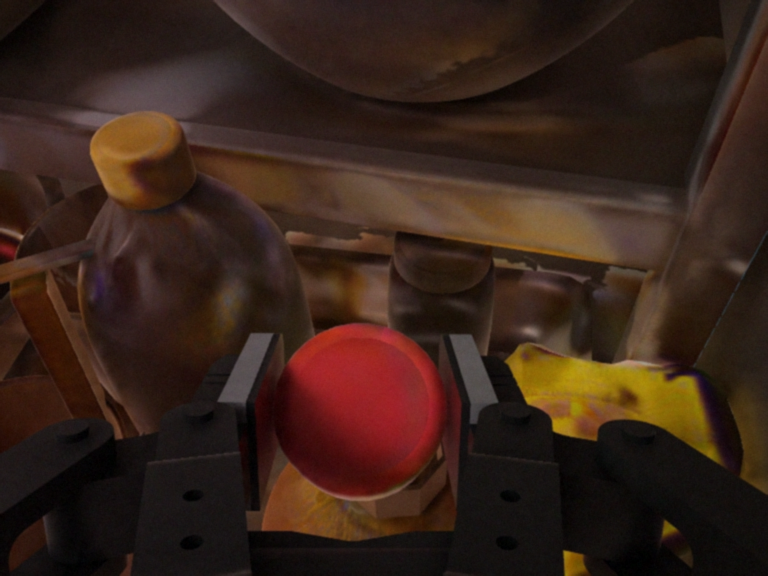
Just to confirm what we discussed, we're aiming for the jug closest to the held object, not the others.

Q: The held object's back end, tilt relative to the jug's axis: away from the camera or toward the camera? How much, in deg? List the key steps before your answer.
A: If it were straight, the held object would be seen about 30° from end-on
It's seen about 8° from end-on
Its back end leans 30 - 8 = 22° toward the camera, so its leading end points away from the camera
Final answer: 22° toward

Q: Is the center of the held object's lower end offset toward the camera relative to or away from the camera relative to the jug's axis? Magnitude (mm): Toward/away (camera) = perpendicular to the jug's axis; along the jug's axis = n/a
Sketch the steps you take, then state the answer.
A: Leading end at (361, 420), jug at (393, 441)
Gap along the axis ≈ 25.6 mm
Pushed straight on, it lands at (366, 470)
Its miss has a component of 27.0 px toward the camera
Scale that way ≈ 3.48 px/mm
Offset = 27.0 / 3.48 = 7.8 mm
Final answer: 7.8 mm toward

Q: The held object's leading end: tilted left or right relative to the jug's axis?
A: left
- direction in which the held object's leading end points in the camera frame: [-0.03, 0.33, 0.94]
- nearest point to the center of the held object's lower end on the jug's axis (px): (390, 389)
